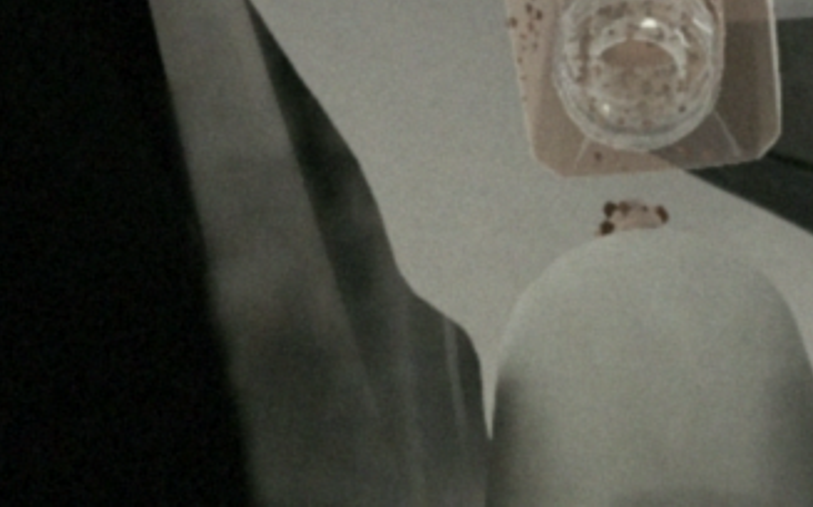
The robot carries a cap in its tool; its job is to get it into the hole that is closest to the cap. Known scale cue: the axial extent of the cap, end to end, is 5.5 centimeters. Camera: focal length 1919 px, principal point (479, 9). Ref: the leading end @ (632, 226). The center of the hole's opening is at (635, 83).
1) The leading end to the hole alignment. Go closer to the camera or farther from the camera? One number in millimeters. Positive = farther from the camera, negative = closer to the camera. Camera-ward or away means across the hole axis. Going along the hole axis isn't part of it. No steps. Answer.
-2

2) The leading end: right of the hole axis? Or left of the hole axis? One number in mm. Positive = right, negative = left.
1

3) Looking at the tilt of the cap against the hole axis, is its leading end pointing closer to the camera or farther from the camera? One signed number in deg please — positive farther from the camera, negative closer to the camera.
10.8

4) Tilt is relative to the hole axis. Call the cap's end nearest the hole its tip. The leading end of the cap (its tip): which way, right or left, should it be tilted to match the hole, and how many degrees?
Right, 3.3°

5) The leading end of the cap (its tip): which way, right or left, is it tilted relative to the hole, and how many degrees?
Left, 3.3°

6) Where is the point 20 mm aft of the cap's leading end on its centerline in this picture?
(645, 344)

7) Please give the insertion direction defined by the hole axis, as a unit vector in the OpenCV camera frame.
[0.11, -0.36, 0.93]

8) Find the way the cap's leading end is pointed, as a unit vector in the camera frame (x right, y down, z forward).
[0.04, -0.19, 0.98]

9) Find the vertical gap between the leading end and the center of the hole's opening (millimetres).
18

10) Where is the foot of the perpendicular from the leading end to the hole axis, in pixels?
(624, 200)

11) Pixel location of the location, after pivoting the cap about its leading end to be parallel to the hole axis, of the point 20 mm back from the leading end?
(617, 409)

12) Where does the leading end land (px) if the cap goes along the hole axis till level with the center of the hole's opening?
(642, 106)
